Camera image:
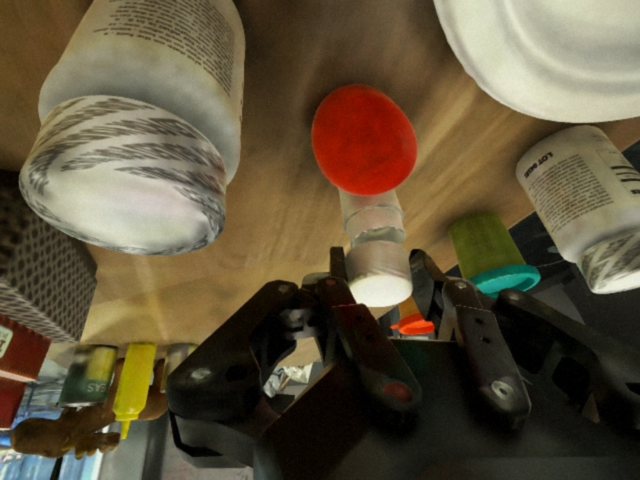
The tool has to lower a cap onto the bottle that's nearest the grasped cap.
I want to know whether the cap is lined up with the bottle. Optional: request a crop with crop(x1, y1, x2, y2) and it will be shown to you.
crop(330, 220, 430, 320)
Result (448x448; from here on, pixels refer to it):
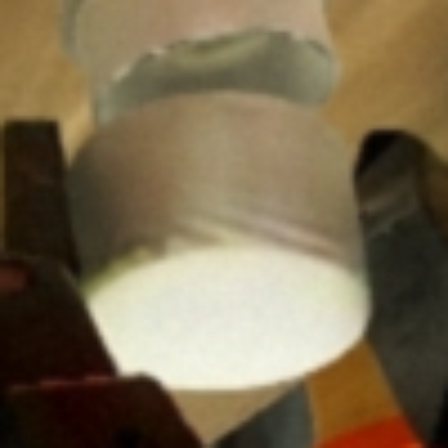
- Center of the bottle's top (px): (214, 99)
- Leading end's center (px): (206, 177)
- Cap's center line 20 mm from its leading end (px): (222, 329)
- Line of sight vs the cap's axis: 56°
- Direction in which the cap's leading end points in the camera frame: [0.02, -0.78, 0.62]
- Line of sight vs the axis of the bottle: 61°
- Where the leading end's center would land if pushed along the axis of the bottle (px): (192, 115)
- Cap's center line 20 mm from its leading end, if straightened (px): (240, 338)
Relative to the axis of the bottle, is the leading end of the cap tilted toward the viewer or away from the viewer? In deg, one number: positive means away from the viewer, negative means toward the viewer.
+9
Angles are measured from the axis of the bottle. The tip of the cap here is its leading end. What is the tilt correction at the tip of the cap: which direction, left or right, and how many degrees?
Left, 5°
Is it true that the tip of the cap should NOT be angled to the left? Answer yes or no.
no
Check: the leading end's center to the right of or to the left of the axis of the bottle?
Left
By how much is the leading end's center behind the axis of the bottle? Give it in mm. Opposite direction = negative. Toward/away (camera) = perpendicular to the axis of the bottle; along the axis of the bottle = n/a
+2.8
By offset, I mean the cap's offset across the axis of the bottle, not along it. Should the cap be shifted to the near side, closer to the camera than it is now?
Yes
